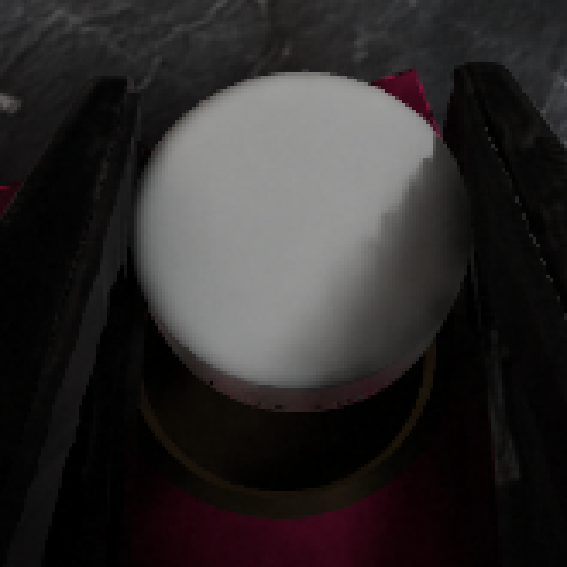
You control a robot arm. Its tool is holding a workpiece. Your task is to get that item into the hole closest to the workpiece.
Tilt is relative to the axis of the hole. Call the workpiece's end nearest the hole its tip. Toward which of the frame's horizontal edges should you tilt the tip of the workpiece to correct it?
Toward the top edge

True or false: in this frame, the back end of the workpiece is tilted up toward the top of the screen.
True

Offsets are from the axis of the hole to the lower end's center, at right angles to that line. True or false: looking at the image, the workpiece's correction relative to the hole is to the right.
False

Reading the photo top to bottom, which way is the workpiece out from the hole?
Toward the top

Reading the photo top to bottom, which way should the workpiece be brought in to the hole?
Toward the bottom

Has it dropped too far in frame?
No
